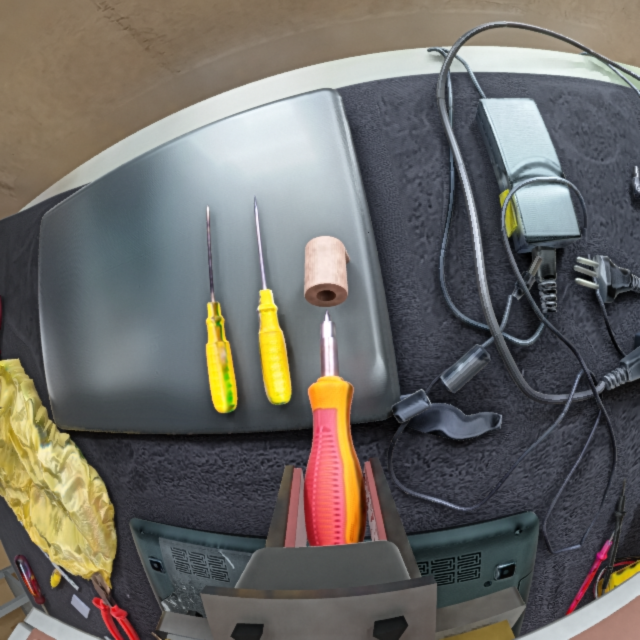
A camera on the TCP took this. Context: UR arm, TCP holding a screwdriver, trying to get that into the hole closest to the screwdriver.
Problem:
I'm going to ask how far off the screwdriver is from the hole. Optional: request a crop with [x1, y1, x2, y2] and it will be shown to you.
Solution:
[280, 250, 380, 350]
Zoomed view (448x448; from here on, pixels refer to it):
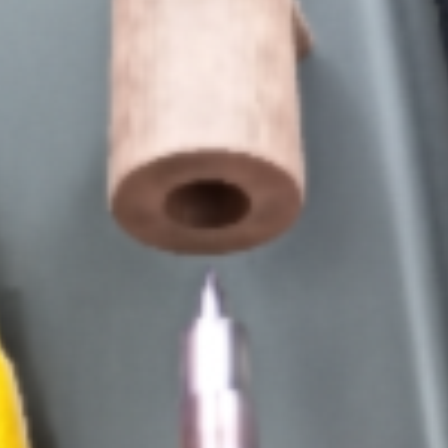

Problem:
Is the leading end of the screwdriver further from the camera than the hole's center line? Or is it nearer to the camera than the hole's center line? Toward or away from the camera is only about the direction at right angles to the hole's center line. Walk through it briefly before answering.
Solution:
Leading end at (210, 268), hole at (207, 205)
Gap along the axis ≈ 5.5 mm
Pushed straight in, it lands at (209, 224)
Its miss has a component of 19.4 px further from the camera
Scale that way ≈ 5.11 px/mm
Offset = 19.4 / 5.11 = 3.8 mm
So: further

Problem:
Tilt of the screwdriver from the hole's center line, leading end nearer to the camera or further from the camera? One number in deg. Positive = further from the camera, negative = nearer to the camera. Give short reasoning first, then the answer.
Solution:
Leading end at (210, 268)
10 mm back along its center line: (215, 351)
If it were straight, that would be at (213, 350)
The difference has a component of 0.9 px further from the camera
At about 4.55 px/mm, that's 0.9 / 4.55 = 0.2 mm
Its back end leans asin(0.2 / 10) = 1° that way, so its leading end points nearer to the camera
So: -1

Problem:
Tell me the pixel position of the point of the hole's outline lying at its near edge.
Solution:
(206, 179)

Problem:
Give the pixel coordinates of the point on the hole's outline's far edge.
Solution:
(207, 229)

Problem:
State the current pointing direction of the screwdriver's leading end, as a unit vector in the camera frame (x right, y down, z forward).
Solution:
[-0.03, -0.88, 0.48]

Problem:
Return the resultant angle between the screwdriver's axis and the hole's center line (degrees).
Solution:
2°
